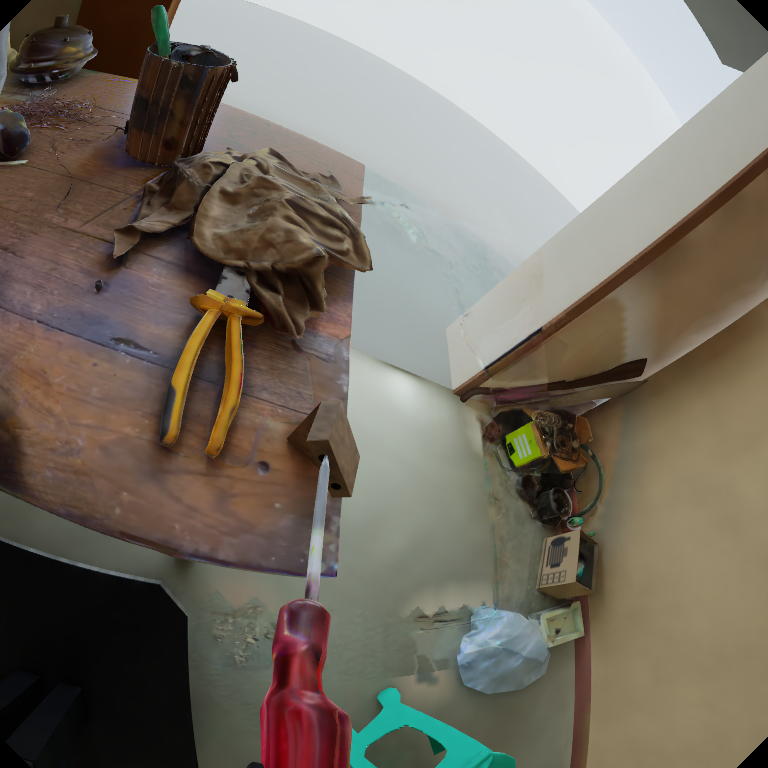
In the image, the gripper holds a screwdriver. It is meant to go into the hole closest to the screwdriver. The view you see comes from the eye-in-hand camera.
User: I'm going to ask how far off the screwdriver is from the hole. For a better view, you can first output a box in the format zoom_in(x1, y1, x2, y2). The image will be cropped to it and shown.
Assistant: zoom_in(280, 430, 380, 530)
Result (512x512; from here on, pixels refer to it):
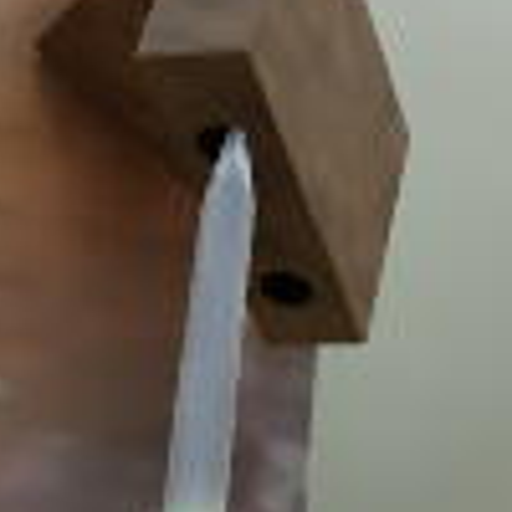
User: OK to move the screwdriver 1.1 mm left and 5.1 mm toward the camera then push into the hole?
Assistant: Not yet. That move goes the wrong way. Tilt the screwdriver's tail end 5° left and 9° away from the camera, pivoting on its leading end. Shift the screwdriver 1.1 mm left and 5.1 mm away from the camera. Then push it straight in.
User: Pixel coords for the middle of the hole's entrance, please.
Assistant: (224, 145)
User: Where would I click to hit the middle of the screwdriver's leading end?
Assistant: (237, 135)
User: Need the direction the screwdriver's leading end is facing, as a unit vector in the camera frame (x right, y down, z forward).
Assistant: [-0.04, -0.45, 0.89]
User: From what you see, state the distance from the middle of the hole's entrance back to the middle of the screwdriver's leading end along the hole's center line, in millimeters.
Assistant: 2.5 mm
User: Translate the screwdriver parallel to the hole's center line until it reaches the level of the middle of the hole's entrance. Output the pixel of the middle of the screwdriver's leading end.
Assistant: (241, 120)
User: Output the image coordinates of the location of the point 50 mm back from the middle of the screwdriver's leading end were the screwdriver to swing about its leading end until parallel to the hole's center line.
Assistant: (126, 503)
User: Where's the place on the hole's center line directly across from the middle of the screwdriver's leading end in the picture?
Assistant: (219, 161)
